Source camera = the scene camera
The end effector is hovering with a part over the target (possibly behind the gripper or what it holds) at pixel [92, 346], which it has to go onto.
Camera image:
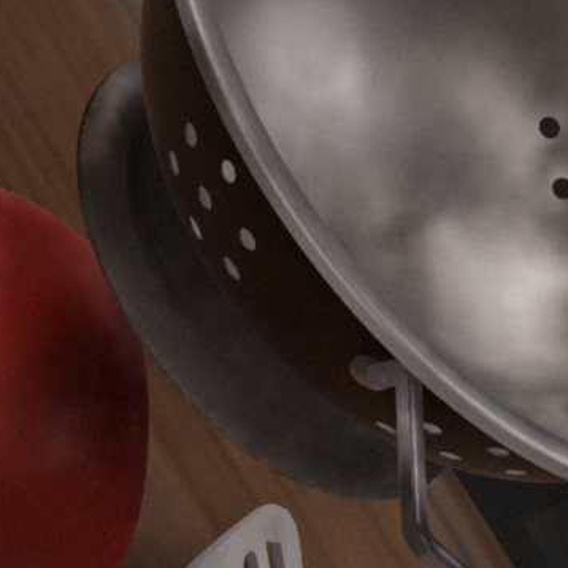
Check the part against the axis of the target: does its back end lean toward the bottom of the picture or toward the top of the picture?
up
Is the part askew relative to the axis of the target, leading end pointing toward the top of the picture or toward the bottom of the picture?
down
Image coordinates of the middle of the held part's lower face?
(276, 273)
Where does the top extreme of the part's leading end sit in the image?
(131, 60)
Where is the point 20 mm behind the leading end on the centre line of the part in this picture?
(394, 185)
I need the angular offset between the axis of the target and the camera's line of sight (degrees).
52 deg
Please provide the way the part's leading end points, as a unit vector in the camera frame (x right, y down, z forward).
[-0.67, 0.48, 0.56]
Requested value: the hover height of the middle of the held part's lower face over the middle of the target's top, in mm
29 mm
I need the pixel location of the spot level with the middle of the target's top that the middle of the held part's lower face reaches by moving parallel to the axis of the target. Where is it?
(103, 366)
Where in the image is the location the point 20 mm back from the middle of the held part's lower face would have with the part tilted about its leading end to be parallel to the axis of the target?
(404, 204)
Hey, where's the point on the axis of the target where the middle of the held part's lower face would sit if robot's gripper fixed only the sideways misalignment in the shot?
(265, 252)
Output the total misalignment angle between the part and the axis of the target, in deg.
7 deg
